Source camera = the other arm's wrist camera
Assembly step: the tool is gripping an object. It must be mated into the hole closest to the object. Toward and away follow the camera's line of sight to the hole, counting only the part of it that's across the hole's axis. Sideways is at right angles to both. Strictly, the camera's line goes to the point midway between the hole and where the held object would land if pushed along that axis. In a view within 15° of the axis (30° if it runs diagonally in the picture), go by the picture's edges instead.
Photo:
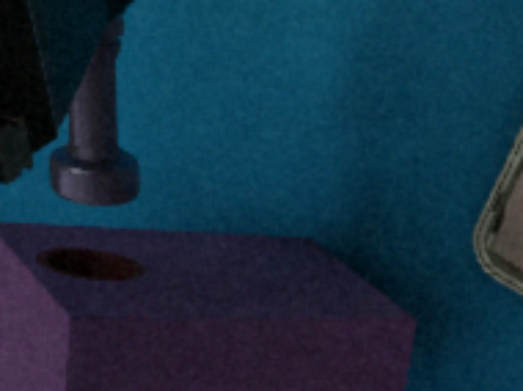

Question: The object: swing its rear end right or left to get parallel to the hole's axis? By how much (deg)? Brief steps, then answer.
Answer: Leading end at [96, 191]
20 mm back along its center line: [92, 106]
If it were straight, that would be at [102, 104]
The difference has a component of 10.1 px left
At about 5.41 px/mm, that's 10.1 / 5.41 = 1.9 mm
Its rear end leans asin(1.9 / 20) = 5° that way, so its leading end points right
Final answer: 5° right
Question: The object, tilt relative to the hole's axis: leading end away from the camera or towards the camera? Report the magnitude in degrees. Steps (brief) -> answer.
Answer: If it were straight, the object would be seen about 74° from end-on
It's seen about 67° from end-on
Its rear end leans 74 - 67 = 7° towards the camera, so its leading end points away from the camera
Final answer: 7° away
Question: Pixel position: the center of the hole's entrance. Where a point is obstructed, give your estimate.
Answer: [91, 264]
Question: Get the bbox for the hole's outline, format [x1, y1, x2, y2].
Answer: [45, 250, 135, 278]
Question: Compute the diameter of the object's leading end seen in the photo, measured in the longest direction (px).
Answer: 89
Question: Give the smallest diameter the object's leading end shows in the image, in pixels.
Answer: 30
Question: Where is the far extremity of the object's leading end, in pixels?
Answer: [96, 177]
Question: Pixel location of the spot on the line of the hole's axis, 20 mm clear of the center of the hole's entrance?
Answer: [97, 180]
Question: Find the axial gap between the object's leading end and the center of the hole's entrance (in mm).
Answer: 17.4
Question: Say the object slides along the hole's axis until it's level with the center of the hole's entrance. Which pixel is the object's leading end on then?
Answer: [91, 264]
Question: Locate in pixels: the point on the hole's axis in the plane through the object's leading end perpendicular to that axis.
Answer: [96, 191]
